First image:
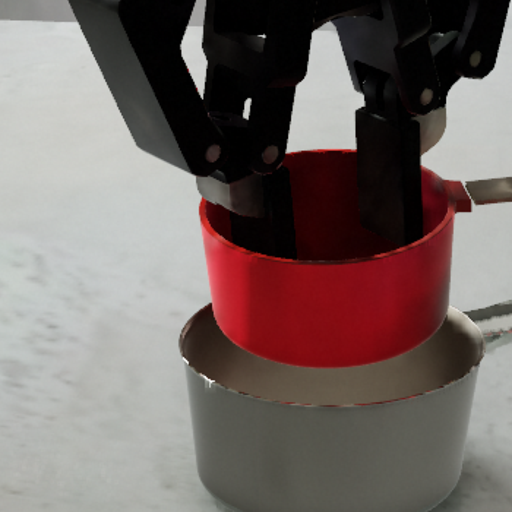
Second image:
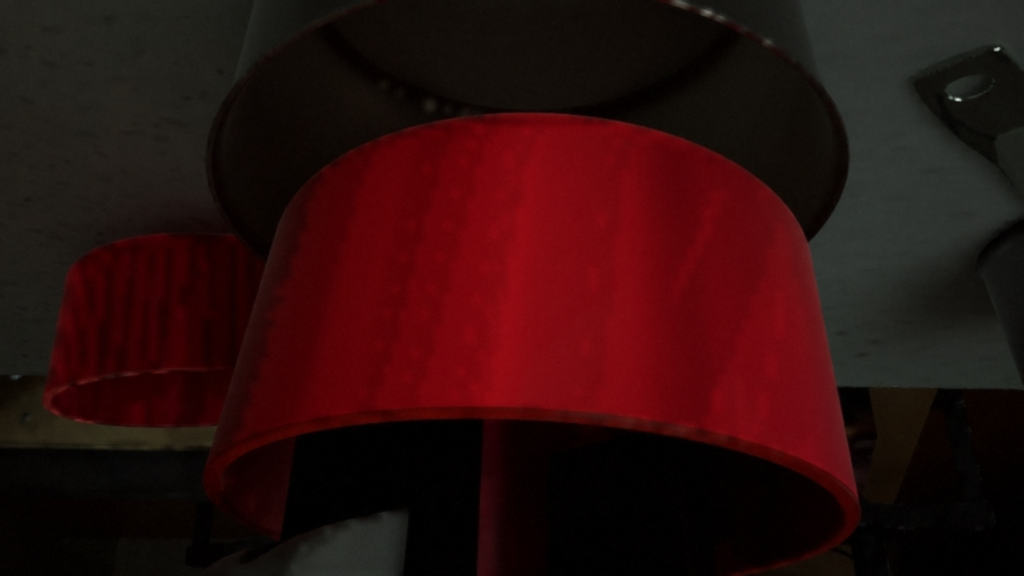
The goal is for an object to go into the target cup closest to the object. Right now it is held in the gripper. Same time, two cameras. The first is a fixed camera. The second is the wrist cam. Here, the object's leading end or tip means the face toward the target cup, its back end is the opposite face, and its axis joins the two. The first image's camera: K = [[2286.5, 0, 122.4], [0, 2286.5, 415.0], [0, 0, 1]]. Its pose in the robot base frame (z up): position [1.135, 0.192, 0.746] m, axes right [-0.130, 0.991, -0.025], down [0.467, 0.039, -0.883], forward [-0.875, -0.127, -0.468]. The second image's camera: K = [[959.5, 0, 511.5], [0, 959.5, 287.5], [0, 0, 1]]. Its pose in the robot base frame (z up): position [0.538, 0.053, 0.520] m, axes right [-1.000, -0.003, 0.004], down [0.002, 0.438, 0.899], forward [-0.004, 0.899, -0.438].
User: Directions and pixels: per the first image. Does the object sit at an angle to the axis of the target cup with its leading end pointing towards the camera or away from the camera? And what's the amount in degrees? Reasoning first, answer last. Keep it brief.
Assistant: Leading end at [330, 315]
30 mm back along its center line: [328, 222]
If it were straight, that would be at [332, 219]
The difference has a component of 2.5 px towards the camera
At about 1.39 px/mm, that's 2.5 / 1.39 = 1.8 mm
Its back end leans asin(1.8 / 30) = 3° that way, so its leading end points away from the camera
Answer: Away, 3 degrees
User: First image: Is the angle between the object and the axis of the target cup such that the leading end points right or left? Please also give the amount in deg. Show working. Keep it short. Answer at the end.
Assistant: Leading end at [330, 315]
30 mm back along its center line: [328, 222]
If it were straight, that would be at [332, 219]
The difference has a component of 3.9 px left
At about 3.54 px/mm, that's 3.9 / 3.54 = 1.1 mm
Its back end leans asin(1.1 / 30) = 2° that way, so its leading end points right
Answer: Right, 2 degrees
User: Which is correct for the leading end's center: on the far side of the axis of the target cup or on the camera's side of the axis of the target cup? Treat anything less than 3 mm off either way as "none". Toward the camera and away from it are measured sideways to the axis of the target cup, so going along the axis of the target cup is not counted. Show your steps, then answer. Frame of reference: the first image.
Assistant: The first image: leading end at [330, 315], target cup at [331, 340]
The second image: leading end at [540, 257], target cup at [532, 209]
Let g be the gap along the axis, d the offset away from the first image's camera, and s the offset to the right in the first image
s ≈ -0.3 mm
In the first image it looks 7.3 mm out along the axis: 0.9 g + 0.44 d = 7.3
In the second image it looks 1.0 mm across the axis (right is positive): 1.0 d + 0.01 s = 1.0
Solving: g = 7.6 mm, d = 1.0 mm
Answer: none
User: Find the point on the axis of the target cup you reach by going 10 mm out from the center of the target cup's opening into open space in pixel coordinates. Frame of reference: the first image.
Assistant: [332, 309]
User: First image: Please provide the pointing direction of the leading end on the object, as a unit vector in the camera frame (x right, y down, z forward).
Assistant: [0.07, 0.85, 0.52]
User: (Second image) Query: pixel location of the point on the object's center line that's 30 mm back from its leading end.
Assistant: [529, 475]
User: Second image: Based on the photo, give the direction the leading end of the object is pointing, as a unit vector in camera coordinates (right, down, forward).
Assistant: [0.06, -0.88, 0.47]
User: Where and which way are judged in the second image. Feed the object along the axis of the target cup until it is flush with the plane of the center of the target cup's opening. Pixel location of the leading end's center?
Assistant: [539, 208]
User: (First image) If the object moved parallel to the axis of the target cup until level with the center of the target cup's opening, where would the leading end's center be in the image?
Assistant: [330, 338]
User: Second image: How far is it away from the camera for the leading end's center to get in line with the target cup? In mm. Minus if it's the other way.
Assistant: 0.3
